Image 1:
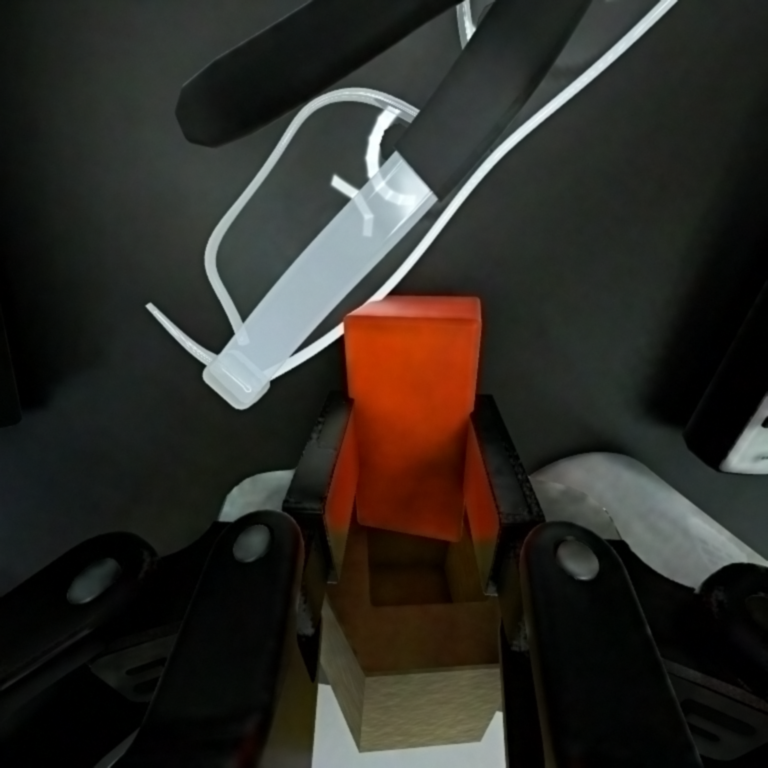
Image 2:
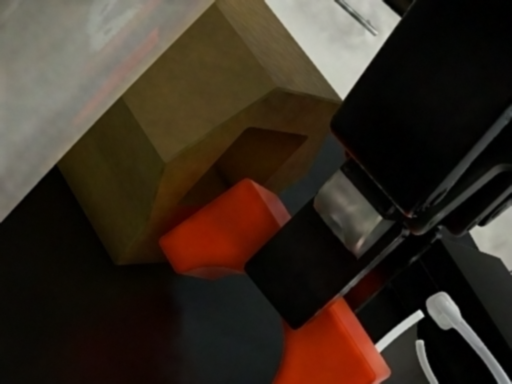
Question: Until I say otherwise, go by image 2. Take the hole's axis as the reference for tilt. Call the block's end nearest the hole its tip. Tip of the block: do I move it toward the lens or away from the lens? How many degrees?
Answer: Away from the lens, 6°
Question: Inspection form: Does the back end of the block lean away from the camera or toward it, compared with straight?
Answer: The back end leans 6° away from the camera.
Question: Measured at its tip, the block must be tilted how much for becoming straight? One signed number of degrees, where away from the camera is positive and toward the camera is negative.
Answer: +6°
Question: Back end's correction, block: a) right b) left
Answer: a
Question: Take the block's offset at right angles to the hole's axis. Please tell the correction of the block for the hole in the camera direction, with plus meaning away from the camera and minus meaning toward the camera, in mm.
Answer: -6.5 mm
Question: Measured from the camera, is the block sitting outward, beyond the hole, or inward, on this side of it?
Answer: Outward
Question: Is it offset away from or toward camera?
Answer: Away
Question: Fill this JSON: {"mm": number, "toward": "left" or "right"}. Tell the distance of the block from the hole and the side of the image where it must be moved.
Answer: {"mm": 13.0, "toward": "right"}
